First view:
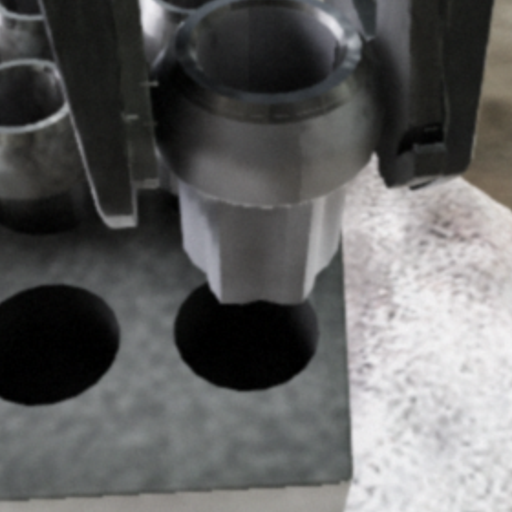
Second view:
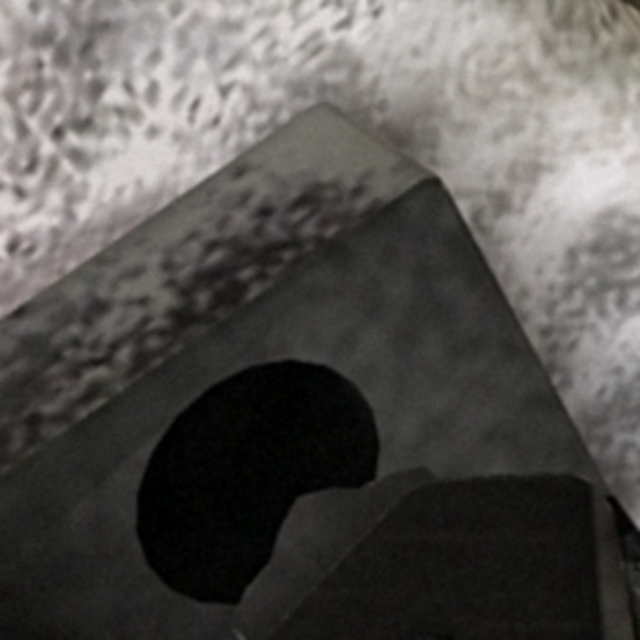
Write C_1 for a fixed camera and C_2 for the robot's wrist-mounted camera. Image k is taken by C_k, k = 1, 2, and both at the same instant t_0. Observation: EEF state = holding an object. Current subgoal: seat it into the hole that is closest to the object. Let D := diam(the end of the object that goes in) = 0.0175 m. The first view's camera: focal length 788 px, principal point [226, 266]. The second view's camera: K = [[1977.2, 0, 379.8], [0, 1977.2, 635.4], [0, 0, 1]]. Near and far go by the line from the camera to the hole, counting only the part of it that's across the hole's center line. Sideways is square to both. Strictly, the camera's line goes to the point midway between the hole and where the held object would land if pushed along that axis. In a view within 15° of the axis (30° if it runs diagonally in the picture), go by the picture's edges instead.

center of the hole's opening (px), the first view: [246, 329]
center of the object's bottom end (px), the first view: [260, 251]
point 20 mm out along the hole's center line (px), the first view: [247, 221]
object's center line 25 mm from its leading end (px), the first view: [266, 73]
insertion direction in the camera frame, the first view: [0.01, 0.64, 0.77]
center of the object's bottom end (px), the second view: [350, 585]
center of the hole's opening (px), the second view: [260, 485]
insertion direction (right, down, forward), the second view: [-0.52, -0.52, 0.68]
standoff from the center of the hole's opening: 14.1 mm
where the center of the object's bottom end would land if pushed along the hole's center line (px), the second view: [241, 478]
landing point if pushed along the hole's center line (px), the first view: [258, 323]
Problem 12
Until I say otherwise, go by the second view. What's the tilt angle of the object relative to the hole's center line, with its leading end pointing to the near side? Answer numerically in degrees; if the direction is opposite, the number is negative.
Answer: 0
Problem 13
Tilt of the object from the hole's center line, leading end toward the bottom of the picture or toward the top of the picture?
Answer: down
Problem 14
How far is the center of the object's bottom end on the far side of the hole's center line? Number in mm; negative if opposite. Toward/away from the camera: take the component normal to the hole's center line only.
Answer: -1.7
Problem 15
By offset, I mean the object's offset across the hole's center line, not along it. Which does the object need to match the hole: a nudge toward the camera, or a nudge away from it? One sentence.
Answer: It needs a nudge away from the camera.
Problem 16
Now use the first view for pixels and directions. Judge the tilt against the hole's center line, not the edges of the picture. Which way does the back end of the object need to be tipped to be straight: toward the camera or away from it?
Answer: The back end needs to be tipped away from the camera.
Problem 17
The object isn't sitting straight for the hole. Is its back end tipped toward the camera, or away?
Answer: Toward
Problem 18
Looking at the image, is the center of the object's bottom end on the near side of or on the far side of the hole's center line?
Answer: far side
